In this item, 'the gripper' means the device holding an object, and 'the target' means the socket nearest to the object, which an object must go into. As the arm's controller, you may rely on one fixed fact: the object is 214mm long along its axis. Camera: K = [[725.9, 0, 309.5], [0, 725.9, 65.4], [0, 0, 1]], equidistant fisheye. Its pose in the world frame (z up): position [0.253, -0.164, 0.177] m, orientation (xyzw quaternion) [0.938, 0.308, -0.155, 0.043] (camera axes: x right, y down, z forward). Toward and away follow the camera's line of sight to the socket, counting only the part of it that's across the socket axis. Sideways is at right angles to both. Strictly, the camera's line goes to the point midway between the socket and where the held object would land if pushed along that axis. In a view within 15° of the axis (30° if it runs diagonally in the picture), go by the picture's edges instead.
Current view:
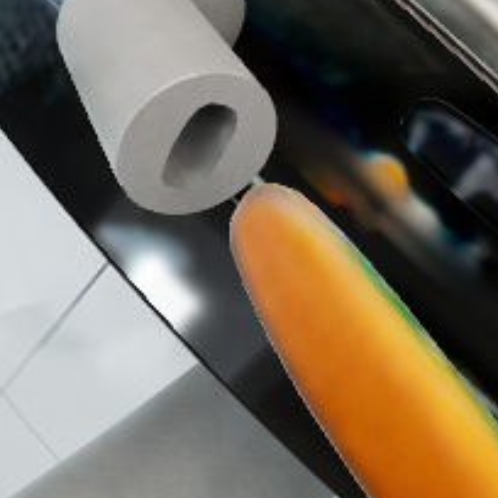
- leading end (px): (253, 205)
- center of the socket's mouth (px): (199, 148)
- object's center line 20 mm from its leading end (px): (320, 303)
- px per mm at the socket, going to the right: 5.9
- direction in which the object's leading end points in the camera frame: [-0.47, -0.49, 0.74]
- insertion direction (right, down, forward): [-0.48, -0.49, 0.73]
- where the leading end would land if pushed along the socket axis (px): (196, 120)

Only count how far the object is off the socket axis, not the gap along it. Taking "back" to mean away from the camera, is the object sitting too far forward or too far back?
too far forward

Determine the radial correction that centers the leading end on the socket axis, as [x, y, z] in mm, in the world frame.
[2.1, -4.6, -3.3]

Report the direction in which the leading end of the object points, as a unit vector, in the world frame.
[-0.84, 0.00, -0.54]

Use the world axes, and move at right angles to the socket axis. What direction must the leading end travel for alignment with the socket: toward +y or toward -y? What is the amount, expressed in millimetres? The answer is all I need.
-y, 4.6 mm

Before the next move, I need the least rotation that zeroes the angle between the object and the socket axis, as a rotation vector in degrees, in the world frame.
[0, 1, 0]
